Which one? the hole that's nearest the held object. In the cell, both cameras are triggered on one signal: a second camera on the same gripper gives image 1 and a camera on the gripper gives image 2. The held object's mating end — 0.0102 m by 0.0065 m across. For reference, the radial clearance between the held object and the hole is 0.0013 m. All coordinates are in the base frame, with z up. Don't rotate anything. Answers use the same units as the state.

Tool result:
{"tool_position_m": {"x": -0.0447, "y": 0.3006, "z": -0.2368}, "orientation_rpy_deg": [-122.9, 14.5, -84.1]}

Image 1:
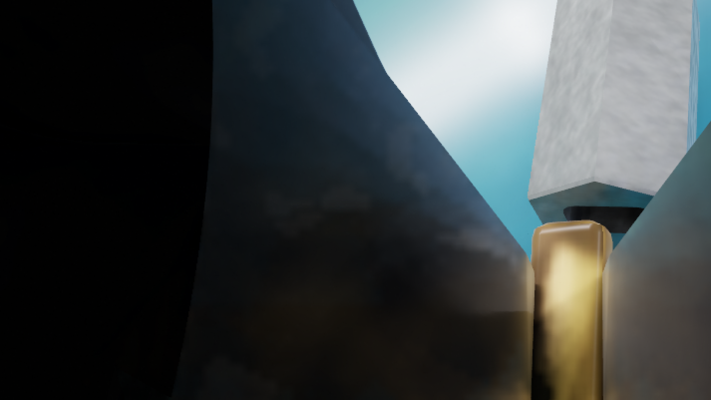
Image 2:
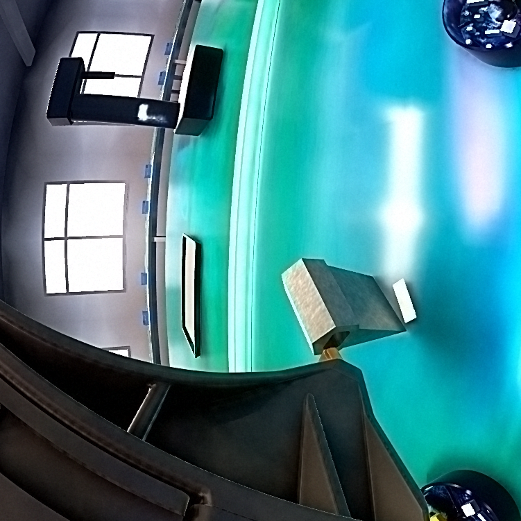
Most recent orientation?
[-122.9, 14.5, -84.1]
